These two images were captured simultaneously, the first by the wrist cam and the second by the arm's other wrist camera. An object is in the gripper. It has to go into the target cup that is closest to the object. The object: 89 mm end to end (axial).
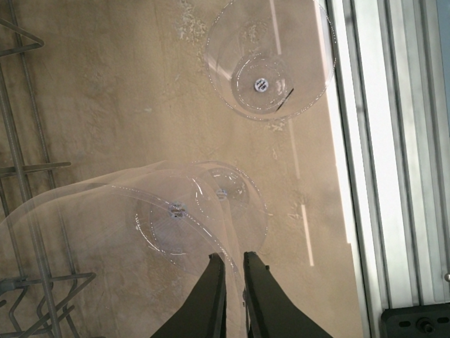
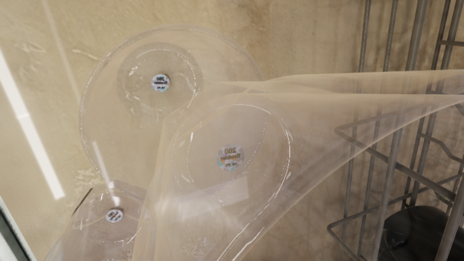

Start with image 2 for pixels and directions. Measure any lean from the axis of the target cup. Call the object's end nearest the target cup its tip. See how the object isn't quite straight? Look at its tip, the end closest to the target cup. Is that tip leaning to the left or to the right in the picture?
Right
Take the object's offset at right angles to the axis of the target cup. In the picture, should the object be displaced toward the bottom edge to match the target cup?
No
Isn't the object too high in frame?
No
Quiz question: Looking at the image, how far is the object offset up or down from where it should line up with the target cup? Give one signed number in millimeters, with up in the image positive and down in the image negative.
-11.9 mm
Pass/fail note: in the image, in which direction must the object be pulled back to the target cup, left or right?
Left
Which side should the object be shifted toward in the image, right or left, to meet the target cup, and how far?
Left, 15.4 mm
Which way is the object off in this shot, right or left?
It's off to the right.
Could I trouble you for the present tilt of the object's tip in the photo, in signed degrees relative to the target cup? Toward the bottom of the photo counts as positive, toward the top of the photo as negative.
+6.6°
